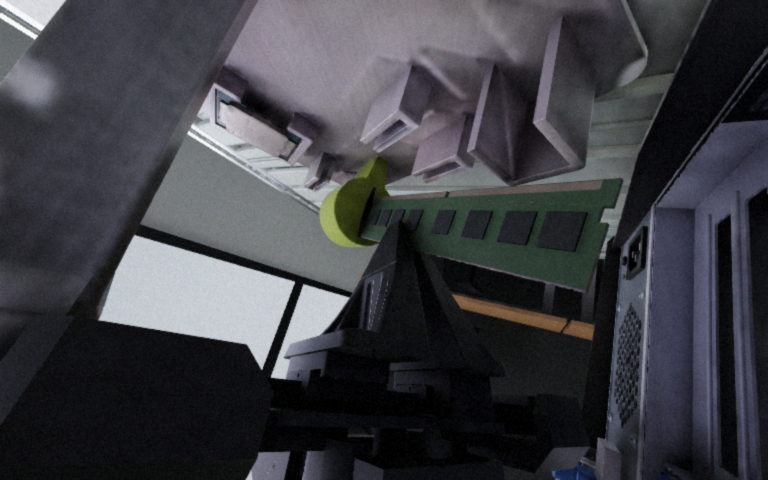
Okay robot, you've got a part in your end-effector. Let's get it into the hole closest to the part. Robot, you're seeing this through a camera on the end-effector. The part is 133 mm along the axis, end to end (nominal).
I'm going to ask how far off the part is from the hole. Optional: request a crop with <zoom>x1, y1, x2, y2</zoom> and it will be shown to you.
<zoom>320, 130, 510, 320</zoom>
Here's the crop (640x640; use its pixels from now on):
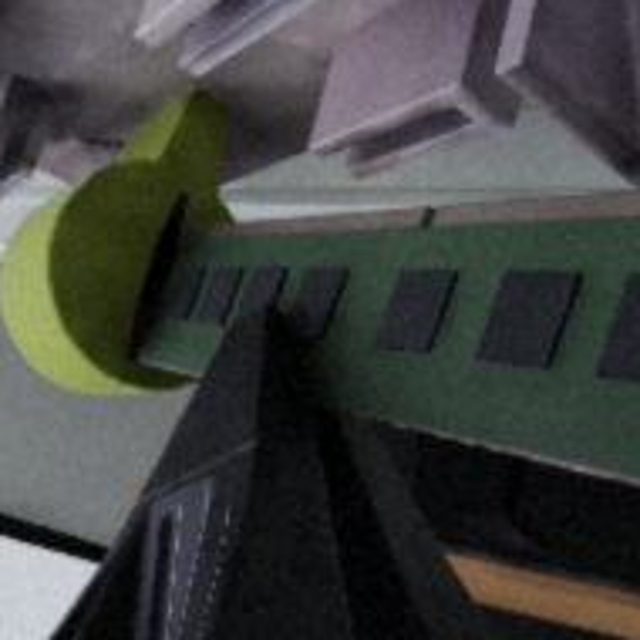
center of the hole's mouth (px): (158, 275)
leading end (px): (166, 293)
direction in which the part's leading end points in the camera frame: [-0.48, -0.11, 0.87]
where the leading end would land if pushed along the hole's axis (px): (154, 296)
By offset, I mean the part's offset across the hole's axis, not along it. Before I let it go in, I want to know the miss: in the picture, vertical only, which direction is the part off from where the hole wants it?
Down
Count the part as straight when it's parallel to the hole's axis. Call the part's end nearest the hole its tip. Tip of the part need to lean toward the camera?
Yes
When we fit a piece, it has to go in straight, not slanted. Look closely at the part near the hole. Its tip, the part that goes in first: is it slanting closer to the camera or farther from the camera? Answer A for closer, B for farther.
B
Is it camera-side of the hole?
Yes.
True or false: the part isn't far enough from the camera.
True
